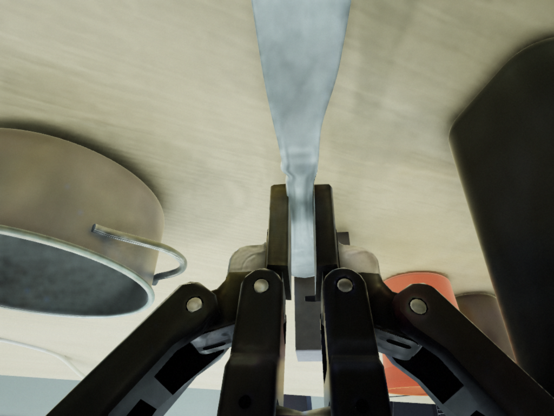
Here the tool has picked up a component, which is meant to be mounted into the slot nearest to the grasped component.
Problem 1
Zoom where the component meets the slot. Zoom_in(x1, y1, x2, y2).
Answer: zoom_in(260, 200, 390, 330)
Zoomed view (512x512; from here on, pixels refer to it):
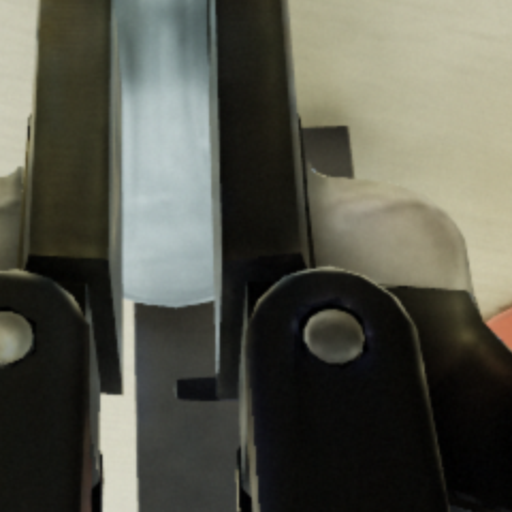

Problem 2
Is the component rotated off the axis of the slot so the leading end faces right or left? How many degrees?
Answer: Left, 1°

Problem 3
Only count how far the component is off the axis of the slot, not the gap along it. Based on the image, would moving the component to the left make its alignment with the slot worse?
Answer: Yes

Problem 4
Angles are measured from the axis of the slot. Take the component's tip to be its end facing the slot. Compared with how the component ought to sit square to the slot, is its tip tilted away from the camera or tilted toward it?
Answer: Away from the camera

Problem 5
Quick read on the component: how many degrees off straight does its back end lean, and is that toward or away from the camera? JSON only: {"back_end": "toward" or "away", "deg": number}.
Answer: {"back_end": "toward", "deg": 3}

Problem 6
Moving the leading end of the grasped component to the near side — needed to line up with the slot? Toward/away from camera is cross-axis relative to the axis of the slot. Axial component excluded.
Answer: Yes

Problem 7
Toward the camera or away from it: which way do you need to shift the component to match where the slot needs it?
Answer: Toward
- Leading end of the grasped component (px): [174, 299]
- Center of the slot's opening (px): [244, 388]
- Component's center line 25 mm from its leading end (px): [172, 238]
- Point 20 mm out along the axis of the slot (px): [247, 342]
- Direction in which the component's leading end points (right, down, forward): [0.08, 0.50, 0.86]
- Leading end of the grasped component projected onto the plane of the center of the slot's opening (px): [176, 325]
